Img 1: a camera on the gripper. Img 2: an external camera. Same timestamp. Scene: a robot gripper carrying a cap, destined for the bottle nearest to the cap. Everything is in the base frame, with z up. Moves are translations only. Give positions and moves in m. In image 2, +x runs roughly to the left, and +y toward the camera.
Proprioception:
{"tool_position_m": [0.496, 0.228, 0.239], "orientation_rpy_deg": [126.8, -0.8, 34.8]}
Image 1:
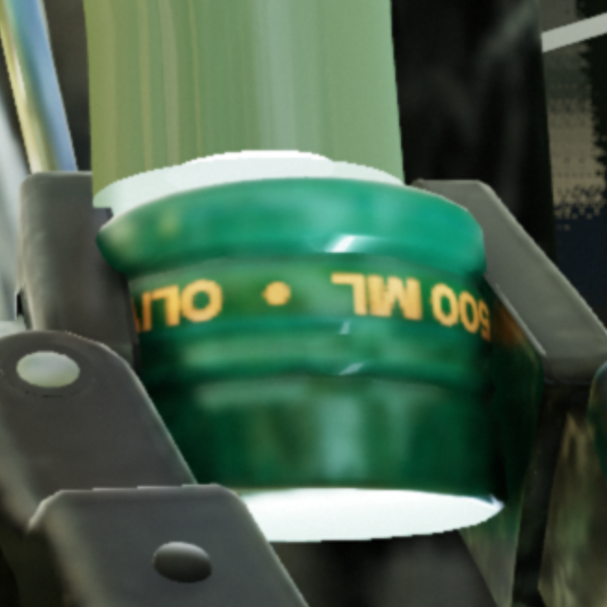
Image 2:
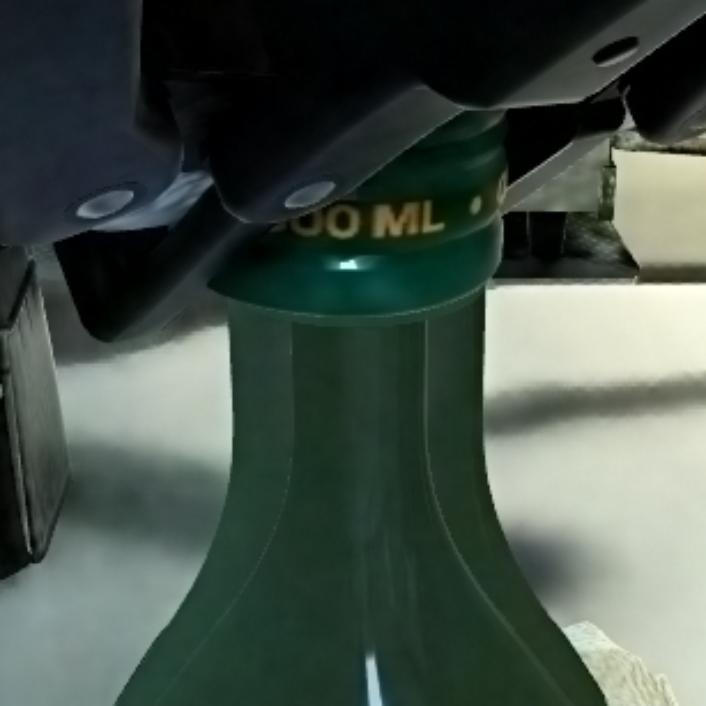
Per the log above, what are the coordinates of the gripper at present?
[0.496, 0.228, 0.239]
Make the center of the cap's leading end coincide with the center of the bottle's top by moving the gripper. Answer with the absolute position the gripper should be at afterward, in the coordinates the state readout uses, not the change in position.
[0.494, 0.226, 0.236]
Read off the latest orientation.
[126.8, -0.8, 34.8]
